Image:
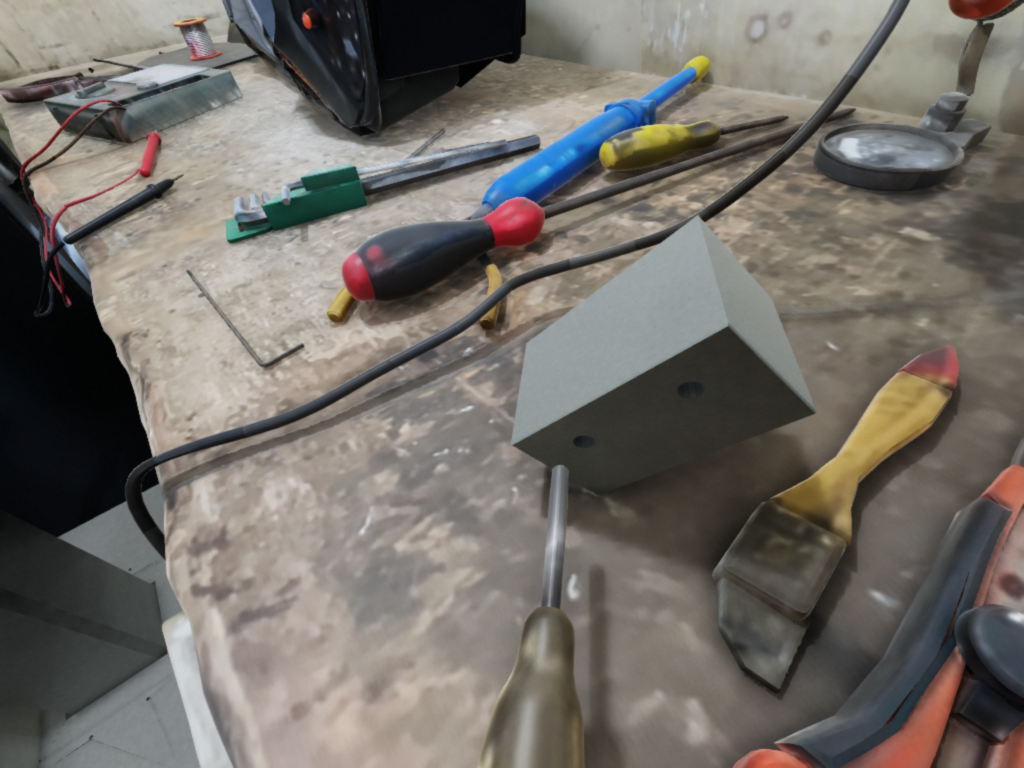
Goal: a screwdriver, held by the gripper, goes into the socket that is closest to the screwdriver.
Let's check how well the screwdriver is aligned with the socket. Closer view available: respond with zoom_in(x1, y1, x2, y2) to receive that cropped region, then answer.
zoom_in(450, 380, 650, 580)
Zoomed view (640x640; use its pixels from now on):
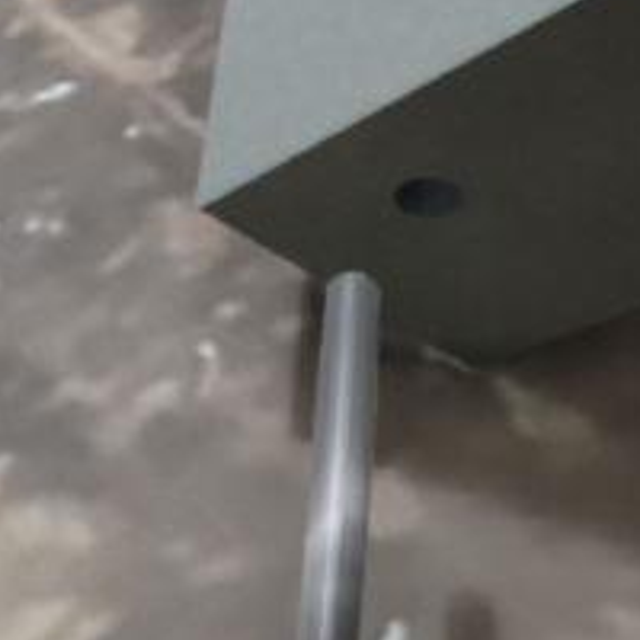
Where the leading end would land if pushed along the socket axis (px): (360, 172)

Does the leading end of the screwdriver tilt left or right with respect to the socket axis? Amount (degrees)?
Left, 0.4 degrees
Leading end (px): (353, 281)
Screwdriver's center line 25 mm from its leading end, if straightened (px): (334, 573)
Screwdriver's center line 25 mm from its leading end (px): (337, 563)
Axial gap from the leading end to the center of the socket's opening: 1.14 cm
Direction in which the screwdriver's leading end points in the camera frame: [0.12, -0.70, 0.71]

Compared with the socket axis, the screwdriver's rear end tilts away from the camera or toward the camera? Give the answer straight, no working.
Toward

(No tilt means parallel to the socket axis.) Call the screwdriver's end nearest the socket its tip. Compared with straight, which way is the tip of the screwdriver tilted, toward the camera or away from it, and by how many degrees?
Away from the camera, 4.2°
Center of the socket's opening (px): (428, 198)

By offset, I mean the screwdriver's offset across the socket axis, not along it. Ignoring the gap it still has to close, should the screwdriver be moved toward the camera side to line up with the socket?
No

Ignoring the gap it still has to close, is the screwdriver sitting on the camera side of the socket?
Yes
